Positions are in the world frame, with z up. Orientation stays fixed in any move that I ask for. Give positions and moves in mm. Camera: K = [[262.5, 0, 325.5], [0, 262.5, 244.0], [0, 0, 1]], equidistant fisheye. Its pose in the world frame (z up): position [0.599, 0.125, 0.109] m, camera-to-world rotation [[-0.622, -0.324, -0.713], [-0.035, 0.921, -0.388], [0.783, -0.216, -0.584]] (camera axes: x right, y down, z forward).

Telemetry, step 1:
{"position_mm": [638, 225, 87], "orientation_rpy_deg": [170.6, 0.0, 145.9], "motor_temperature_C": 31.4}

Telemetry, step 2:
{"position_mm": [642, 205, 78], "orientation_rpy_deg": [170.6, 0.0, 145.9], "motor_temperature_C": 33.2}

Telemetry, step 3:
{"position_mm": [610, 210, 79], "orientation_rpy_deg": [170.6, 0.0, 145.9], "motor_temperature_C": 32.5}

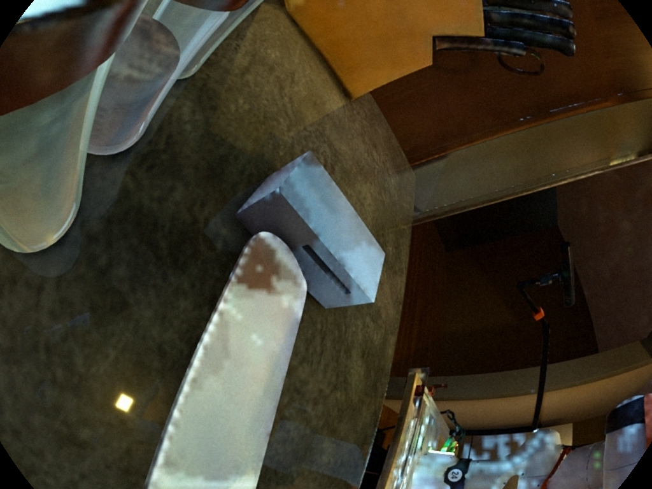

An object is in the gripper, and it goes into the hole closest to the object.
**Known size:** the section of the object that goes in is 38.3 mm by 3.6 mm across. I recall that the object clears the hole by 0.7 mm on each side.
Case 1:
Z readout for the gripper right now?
79
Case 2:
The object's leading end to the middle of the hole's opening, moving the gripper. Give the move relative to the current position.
[-20, 7, 10]
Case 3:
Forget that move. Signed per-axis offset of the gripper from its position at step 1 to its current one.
[-28, -15, -8]
